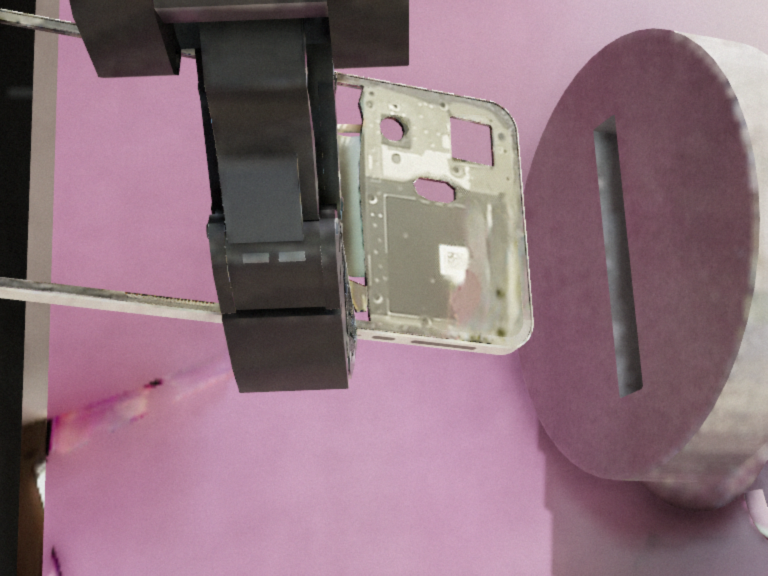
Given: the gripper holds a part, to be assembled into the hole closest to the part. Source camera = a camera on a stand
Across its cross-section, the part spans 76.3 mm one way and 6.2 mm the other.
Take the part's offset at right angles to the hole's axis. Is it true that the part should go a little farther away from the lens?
No
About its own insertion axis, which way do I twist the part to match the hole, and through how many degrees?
Clockwise, through 4 degrees.
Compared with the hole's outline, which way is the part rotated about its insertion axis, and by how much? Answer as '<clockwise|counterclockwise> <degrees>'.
counterclockwise 4
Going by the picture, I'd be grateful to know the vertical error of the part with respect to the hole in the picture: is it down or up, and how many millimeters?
Up, 4 mm
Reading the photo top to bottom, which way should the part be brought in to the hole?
Toward the bottom
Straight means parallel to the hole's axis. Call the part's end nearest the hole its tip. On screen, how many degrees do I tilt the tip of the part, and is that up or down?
2°, up
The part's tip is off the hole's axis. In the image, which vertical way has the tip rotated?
Down
